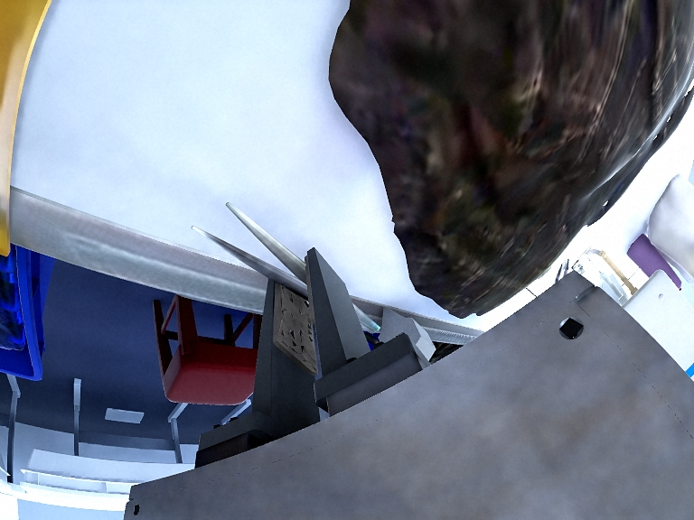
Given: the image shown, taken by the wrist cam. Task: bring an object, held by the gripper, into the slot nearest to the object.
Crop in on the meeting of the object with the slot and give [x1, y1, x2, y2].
[330, 280, 430, 380]
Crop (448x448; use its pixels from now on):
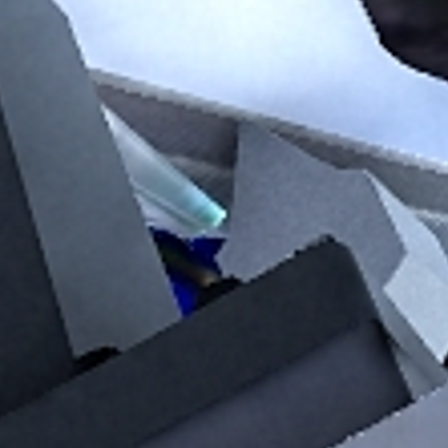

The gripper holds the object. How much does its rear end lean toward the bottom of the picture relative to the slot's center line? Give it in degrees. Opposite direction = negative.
2

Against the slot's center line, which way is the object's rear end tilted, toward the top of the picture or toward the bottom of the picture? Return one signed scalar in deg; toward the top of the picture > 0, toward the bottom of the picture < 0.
-2

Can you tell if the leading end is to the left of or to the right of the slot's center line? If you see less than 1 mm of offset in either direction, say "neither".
left

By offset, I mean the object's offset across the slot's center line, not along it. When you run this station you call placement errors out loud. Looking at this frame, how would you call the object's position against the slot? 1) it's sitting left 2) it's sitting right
1
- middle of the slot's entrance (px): (308, 254)
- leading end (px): (206, 227)
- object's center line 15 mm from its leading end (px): (167, 201)
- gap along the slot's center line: 24 mm
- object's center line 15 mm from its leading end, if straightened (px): (163, 198)
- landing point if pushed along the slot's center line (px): (265, 266)
